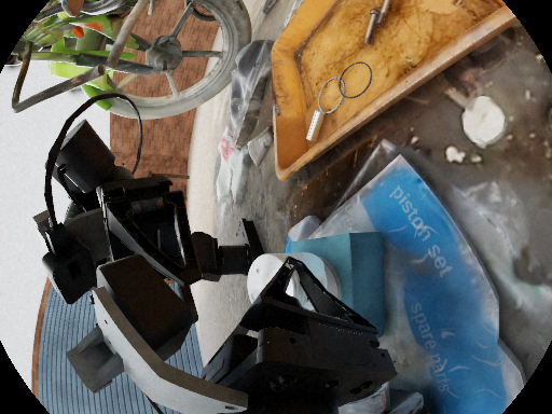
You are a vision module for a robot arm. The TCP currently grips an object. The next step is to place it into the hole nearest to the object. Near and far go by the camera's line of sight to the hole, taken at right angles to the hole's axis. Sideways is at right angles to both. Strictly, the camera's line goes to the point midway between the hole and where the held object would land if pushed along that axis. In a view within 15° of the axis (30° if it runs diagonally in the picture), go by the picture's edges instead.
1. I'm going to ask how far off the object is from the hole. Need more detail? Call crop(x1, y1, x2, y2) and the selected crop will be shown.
crop(240, 220, 370, 350)
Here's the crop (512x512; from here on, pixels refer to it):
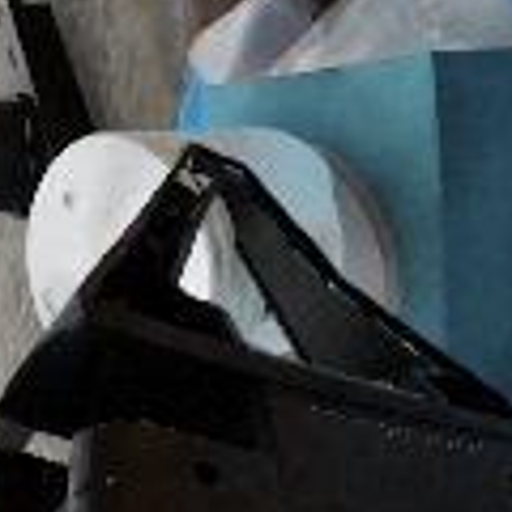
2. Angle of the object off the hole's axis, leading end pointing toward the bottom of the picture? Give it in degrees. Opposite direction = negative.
-2
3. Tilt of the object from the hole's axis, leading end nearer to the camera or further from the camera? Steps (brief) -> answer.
If it were straight, the object would be seen about 56° from end-on
It's seen about 39° from end-on
Its tail end leans 56 - 39 = 17° nearer to the camera, so its leading end points further from the camera
So: further
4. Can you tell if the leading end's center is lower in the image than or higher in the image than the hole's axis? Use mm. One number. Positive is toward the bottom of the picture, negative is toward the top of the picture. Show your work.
Leading end at (257, 241), hole at (302, 276)
Gap along the axis ≈ 10.3 mm
Pushed straight in, it lands at (292, 235)
Its miss has a component of 41.9 px toward the top of the picture
Scale that way ≈ 4.09 px/mm
Offset = 41.9 / 4.09 = 10.2 mm
So: -10.2
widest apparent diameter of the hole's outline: 234 px
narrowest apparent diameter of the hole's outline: 144 px
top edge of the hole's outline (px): (282, 161)
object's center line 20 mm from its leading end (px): (198, 252)
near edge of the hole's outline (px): (382, 263)
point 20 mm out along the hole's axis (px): (231, 290)
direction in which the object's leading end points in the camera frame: [0.72, 0.14, 0.68]
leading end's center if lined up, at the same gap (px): (267, 283)
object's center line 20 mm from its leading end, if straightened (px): (181, 252)
